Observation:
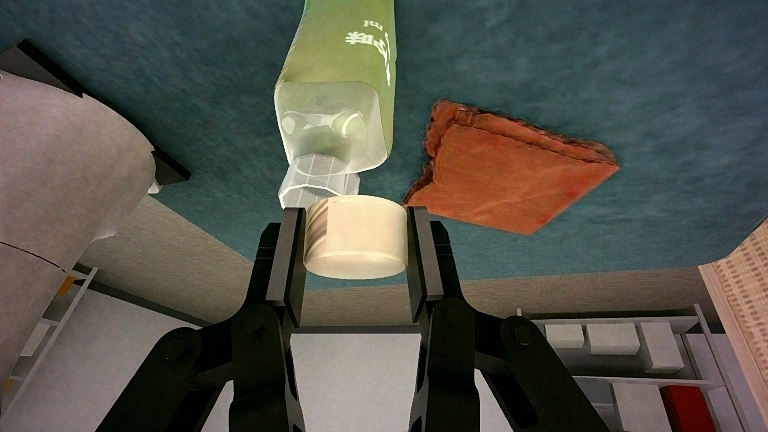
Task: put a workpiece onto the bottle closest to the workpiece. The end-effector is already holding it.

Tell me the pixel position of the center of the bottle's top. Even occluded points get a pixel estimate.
(317,207)

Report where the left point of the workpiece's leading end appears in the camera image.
(305,213)

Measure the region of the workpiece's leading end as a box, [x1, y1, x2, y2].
[305, 194, 407, 234]

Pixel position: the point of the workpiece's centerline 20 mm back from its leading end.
(356,268)

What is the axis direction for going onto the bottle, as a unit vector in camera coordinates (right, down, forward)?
[0.10, -0.84, 0.53]

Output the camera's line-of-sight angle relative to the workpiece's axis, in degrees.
67.0°

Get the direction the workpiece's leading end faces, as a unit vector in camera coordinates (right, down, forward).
[-0.01, -0.92, 0.40]

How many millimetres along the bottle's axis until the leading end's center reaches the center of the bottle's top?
10.1 mm

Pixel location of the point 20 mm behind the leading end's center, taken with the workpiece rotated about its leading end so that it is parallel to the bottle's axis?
(349,265)

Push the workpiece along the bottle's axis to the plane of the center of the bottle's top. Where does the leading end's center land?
(360,196)

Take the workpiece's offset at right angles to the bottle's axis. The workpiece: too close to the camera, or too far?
Too close

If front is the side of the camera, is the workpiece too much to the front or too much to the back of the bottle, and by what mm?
Too much to the front, 15.2 mm.

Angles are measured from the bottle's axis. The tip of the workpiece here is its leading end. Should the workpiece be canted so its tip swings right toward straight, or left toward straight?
Right

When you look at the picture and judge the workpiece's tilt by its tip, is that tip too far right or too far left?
The tip is too far left.

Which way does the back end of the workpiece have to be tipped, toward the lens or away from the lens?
Toward the lens
